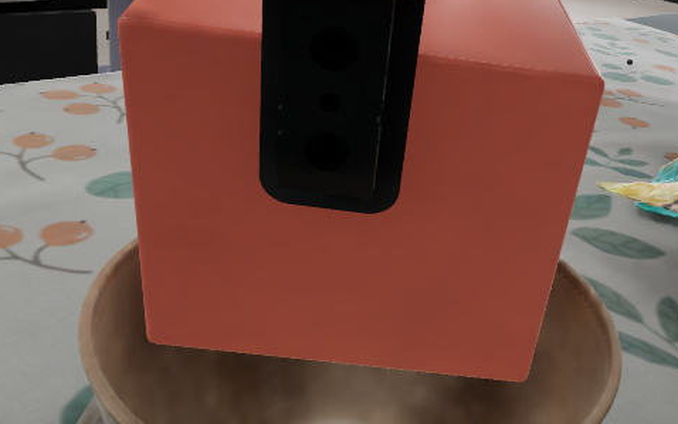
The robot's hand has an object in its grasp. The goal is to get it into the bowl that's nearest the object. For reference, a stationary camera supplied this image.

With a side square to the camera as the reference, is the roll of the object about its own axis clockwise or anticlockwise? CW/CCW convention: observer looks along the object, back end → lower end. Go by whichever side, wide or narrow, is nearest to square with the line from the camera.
clockwise
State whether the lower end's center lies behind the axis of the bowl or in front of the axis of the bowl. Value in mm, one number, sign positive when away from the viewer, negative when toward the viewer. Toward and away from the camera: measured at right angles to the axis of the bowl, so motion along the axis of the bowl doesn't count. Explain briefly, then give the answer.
Lower end at [349, 248], bowl at [363, 297]
Gap along the axis ≈ 7.6 mm
Pushed straight in, it lands at [346, 276]
Its miss has a component of 19.3 px away from the viewer
Scale that way ≈ 2.33 px/mm
Offset = 19.3 / 2.33 = 8.3 mm
Final answer: +8.3
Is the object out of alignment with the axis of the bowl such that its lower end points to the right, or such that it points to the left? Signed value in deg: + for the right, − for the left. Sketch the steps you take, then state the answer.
Lower end at [349, 248]
10 mm back along its center line: [352, 214]
If it were straight, that would be at [353, 210]
The difference has a component of 0.5 px to the left
At about 4.4 px/mm, that's 0.5 / 4.4 = 0.1 mm
Its back end leans asin(0.1 / 10) = 1° that way, so its lower end points to the right
Final answer: +1
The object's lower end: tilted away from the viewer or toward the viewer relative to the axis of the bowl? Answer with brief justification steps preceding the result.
Lower end at [349, 248]
10 mm back along its center line: [352, 214]
If it were straight, that would be at [353, 210]
The difference has a component of 3.4 px toward the viewer
At about 1.98 px/mm, that's 3.4 / 1.98 = 1.7 mm
Its back end leans asin(1.7 / 10) = 10° that way, so its lower end points away from the viewer
Final answer: away
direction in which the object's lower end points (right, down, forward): [-0.13, 0.85, 0.50]
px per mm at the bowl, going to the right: 4.4
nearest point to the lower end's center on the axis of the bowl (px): [366, 268]
